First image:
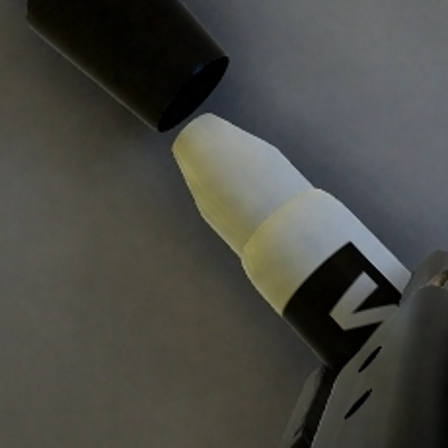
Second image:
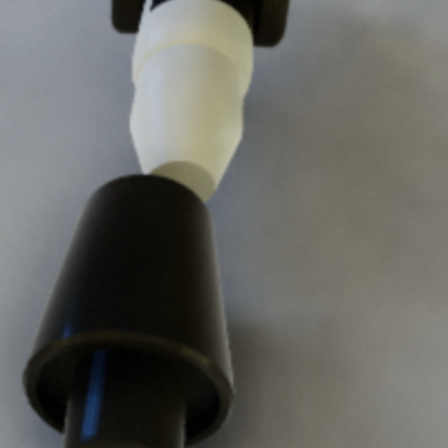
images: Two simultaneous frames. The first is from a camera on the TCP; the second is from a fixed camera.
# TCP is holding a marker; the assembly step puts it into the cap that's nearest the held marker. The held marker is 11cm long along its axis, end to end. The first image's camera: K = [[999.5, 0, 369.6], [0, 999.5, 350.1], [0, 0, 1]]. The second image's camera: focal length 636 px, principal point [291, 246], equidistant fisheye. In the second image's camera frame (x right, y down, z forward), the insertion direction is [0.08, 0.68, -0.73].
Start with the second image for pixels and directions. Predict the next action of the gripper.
Swing the marker's back end 10.1 degrees further from the camera, pivoting on its leading end. Shift the marker 3 mm to the left and 3 mm further from the camera. Then slide it straight in.
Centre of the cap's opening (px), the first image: [191, 93]
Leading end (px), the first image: [193, 134]
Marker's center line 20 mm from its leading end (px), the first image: [286, 233]
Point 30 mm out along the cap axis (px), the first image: [339, 238]
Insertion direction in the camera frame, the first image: [-0.72, -0.70, -0.05]
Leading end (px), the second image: [180, 185]
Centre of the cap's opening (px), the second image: [146, 228]
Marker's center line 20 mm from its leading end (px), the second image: [191, 79]
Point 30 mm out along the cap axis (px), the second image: [166, 97]
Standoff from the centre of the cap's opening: 5 mm
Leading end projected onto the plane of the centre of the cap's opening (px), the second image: [178, 211]
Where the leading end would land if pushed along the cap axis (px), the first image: [170, 110]

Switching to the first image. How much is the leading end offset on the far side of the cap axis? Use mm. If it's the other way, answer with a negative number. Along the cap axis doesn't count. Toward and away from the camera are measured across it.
-2

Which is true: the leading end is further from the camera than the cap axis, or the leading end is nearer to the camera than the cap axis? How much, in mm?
2 mm nearer
